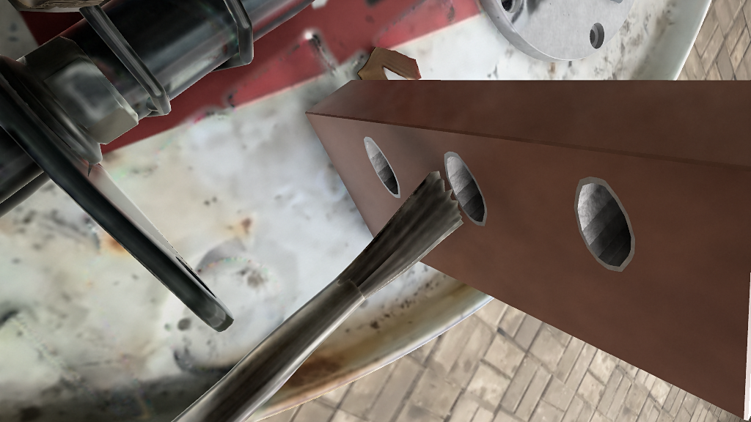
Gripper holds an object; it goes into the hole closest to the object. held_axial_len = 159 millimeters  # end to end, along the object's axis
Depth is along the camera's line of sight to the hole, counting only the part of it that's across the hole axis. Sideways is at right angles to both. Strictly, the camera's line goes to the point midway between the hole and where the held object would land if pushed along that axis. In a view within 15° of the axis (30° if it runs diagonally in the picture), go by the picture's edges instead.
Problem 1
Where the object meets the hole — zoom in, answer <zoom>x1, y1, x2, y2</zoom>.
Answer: <zoom>250, 120, 530, 400</zoom>
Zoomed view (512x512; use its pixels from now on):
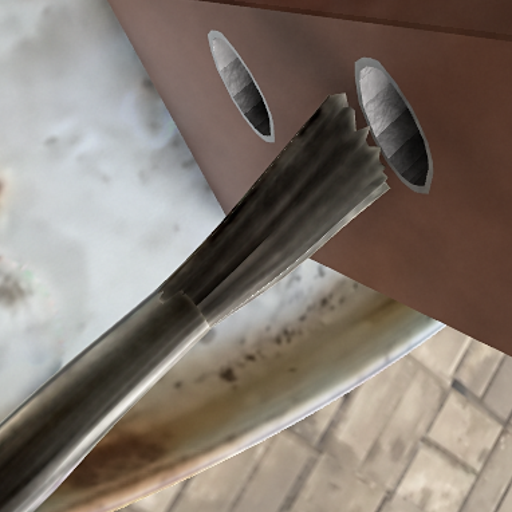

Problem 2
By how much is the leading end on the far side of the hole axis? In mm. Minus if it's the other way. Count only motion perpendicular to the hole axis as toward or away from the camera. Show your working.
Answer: Leading end at (364, 138), hole at (395, 129)
Gap along the axis ≈ 1.9 mm
Pushed straight in, it lands at (374, 129)
Its miss has a component of 15.0 px to the far side
Scale that way ≈ 4.07 px/mm
Offset = 15.0 / 4.07 = 3.7 mm
Final answer: 3.7
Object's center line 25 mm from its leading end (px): (220, 266)
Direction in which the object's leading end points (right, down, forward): [0.72, -0.60, 0.34]
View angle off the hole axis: 60°
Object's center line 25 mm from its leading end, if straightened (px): (222, 268)
